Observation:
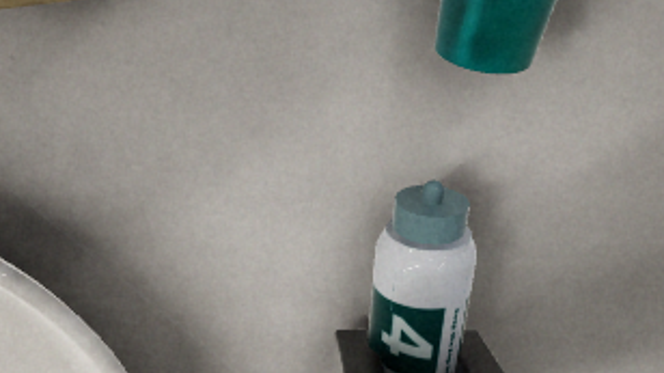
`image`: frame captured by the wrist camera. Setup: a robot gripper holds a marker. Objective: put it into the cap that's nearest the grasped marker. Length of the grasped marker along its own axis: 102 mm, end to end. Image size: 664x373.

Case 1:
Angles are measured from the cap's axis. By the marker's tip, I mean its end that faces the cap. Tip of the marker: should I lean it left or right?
Right.
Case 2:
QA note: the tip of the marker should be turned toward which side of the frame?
Right
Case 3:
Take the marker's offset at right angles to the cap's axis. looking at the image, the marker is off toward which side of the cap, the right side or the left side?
the left side
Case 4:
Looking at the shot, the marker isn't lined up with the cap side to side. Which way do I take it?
Right
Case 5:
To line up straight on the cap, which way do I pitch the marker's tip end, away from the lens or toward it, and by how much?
Toward the lens, 4.5°
